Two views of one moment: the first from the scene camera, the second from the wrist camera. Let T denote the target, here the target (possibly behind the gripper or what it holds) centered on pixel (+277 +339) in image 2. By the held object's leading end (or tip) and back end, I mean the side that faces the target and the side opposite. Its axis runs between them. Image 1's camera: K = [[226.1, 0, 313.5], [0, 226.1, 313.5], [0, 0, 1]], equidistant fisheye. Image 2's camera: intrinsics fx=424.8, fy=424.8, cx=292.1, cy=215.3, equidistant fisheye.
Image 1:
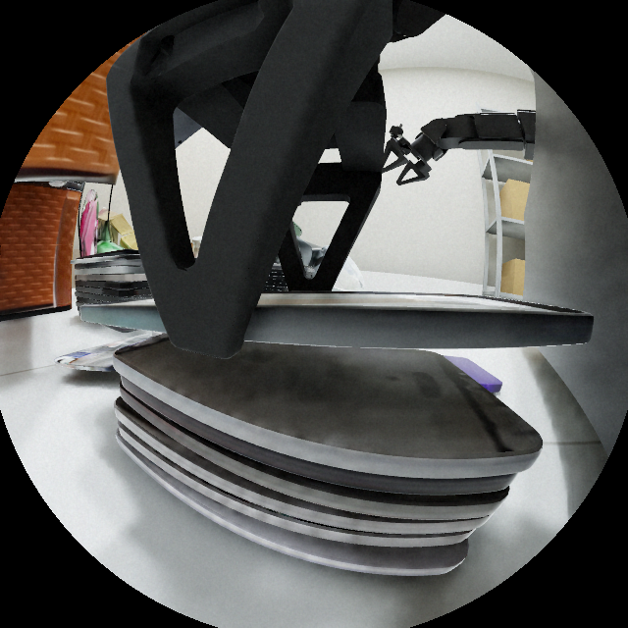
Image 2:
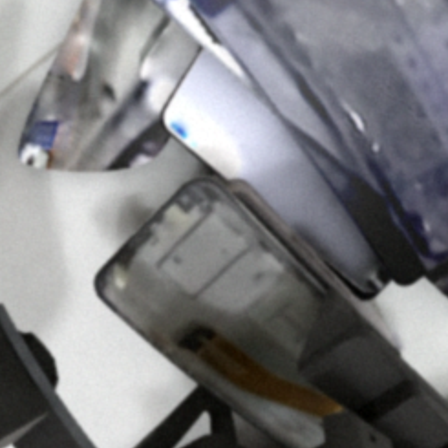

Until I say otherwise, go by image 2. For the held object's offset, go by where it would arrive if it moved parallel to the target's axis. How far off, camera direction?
4.2 mm too close to the camera.

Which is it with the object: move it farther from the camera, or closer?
Move it farther from the camera, 4.2 mm.

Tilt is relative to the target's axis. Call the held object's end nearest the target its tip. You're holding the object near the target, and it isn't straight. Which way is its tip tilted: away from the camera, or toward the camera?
away

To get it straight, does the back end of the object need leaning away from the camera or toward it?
Away from the camera

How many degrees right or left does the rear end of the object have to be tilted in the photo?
4° right.

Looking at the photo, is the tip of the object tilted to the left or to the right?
To the right.

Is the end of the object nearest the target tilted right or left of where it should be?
right
